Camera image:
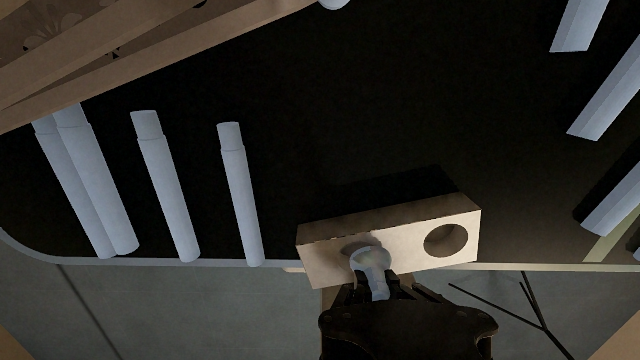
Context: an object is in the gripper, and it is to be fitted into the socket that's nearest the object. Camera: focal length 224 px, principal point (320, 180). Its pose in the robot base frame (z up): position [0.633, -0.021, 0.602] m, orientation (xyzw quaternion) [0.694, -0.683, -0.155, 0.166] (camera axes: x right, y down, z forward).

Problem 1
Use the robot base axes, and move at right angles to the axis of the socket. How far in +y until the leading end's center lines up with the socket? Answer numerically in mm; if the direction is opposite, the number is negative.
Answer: +9.5

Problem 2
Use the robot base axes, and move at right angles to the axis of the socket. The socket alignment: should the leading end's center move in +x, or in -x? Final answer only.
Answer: -x

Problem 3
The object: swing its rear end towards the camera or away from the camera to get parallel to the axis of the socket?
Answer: Towards

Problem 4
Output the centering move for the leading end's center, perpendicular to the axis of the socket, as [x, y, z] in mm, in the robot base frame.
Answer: [-2.8, 9.5, 0.0]

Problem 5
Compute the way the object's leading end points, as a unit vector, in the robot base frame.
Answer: [0.15, 0.01, -0.99]
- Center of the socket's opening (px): (357, 257)
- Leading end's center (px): (369, 259)
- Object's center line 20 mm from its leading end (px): (375, 281)
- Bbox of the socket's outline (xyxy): [336, 241, 379, 272]
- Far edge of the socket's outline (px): (361, 272)
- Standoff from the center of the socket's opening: 4.4 mm
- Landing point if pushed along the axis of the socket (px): (368, 255)
